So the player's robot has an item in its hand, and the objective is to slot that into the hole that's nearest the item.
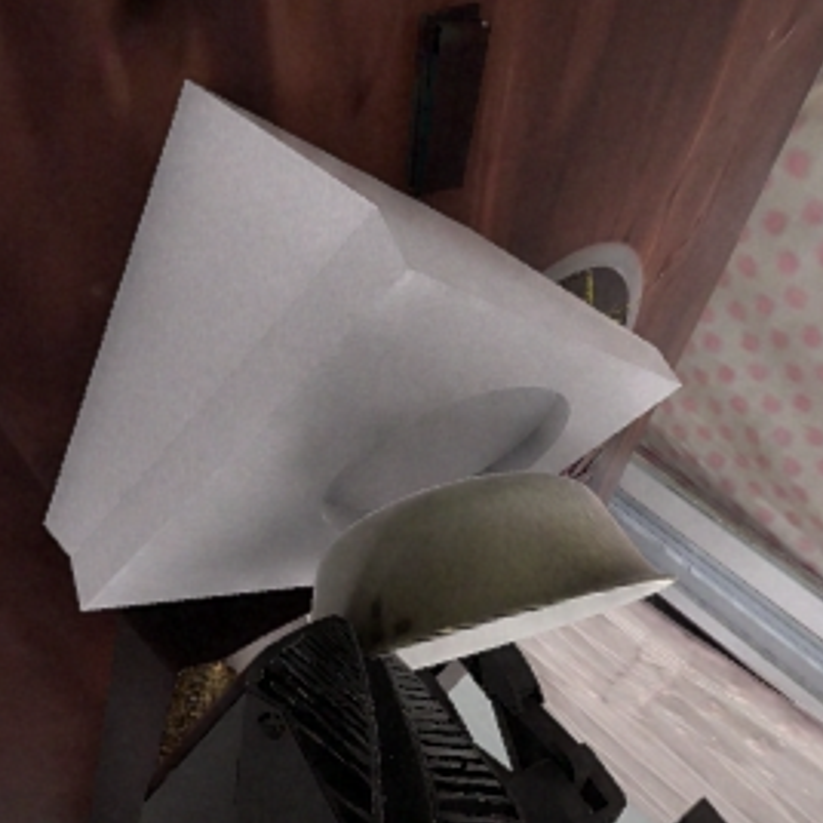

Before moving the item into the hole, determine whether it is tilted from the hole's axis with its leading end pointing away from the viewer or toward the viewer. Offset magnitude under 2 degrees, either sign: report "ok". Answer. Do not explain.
Toward
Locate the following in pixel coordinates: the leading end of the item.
(448, 506)
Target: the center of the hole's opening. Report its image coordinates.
(449, 468)
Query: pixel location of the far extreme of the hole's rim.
(466, 506)
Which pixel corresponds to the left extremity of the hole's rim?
(327, 525)
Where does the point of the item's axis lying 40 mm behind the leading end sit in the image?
(485, 637)
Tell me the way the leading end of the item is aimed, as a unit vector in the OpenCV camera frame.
[-0.27, -0.90, 0.34]
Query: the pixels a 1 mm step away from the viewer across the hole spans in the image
1.1
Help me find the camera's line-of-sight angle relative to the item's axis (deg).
75 degrees
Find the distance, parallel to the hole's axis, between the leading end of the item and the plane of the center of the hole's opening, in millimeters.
15.0 mm
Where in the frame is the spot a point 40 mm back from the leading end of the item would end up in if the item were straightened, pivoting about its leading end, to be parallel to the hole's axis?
(504, 629)
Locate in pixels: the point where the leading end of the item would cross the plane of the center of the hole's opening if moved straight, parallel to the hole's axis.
(428, 464)
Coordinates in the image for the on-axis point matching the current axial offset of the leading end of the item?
(468, 507)
